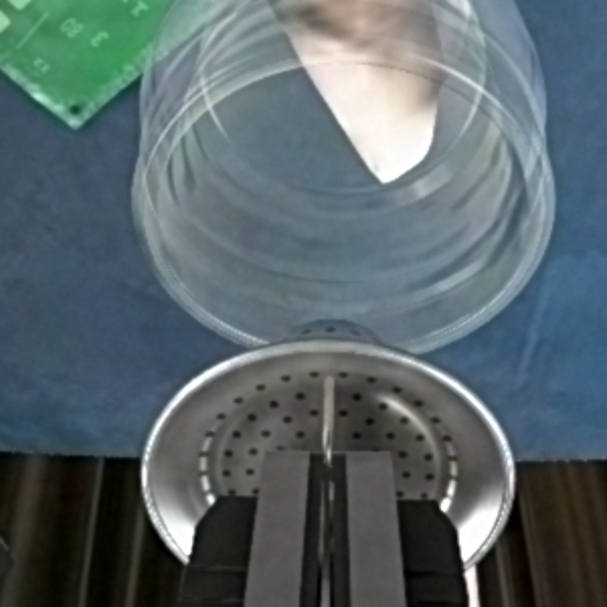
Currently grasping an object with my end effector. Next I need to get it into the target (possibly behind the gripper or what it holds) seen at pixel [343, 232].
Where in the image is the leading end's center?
(331, 376)
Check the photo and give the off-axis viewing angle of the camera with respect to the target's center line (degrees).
41°
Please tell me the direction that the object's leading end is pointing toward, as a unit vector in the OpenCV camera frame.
[0.01, -0.52, 0.85]
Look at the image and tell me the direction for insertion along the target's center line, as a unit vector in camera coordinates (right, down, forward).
[0.00, -0.74, 0.67]
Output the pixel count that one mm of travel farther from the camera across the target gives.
5.8
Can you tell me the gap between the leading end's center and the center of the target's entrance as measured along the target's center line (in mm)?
3.0 mm
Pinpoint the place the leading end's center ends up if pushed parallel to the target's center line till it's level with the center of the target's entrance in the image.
(331, 360)
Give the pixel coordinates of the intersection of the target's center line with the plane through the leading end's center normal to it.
(343, 248)
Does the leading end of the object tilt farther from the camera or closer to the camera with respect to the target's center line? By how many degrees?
Farther, 17°
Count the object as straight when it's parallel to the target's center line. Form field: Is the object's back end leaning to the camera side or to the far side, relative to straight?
The back end leans 17° to the camera side.
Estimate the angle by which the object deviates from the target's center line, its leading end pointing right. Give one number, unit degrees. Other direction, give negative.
1
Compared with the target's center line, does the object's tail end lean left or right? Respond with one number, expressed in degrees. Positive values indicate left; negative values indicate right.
1
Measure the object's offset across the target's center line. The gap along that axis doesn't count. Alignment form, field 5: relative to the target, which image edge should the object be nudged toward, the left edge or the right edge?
Right edge
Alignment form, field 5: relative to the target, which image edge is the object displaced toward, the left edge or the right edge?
Left edge
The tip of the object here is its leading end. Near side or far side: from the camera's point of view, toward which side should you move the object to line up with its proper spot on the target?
Near side
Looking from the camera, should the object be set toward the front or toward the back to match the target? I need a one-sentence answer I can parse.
It should be set toward the front.
